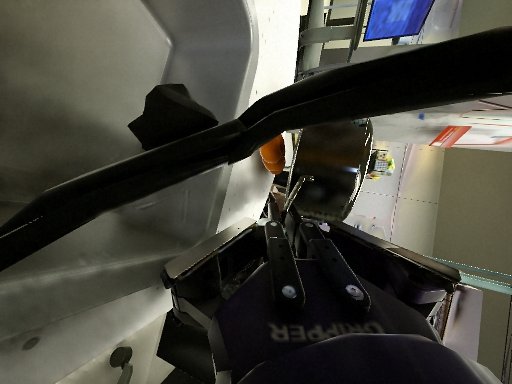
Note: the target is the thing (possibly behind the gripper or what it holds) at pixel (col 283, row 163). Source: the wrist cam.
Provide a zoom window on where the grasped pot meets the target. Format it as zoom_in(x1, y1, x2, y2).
zoom_in(190, 50, 400, 260)
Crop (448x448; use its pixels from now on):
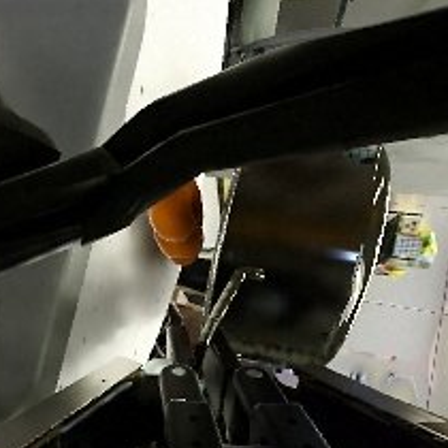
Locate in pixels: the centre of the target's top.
x=199, y=241
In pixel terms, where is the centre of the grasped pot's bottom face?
x=231, y=242
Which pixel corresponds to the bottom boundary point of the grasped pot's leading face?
x=206, y=353
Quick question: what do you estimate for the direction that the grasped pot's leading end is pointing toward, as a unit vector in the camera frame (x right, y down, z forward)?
[-0.93, -0.23, 0.28]
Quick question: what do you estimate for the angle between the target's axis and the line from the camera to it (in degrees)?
79 degrees
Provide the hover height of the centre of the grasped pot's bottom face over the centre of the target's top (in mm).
17.4 mm
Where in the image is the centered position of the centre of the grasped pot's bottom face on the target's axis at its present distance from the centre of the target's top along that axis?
x=230, y=245
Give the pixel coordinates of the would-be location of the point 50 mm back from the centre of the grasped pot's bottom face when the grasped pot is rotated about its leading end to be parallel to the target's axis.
x=328, y=254
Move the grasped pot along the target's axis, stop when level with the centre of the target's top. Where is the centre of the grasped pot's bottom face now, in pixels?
x=200, y=238
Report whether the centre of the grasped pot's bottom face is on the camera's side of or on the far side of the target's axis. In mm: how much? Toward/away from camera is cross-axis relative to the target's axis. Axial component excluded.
Unclear from this view: somewhere between 18.0 mm to the camera's side and 8.0 mm to the far side. I'd look again from closer, or from another side.
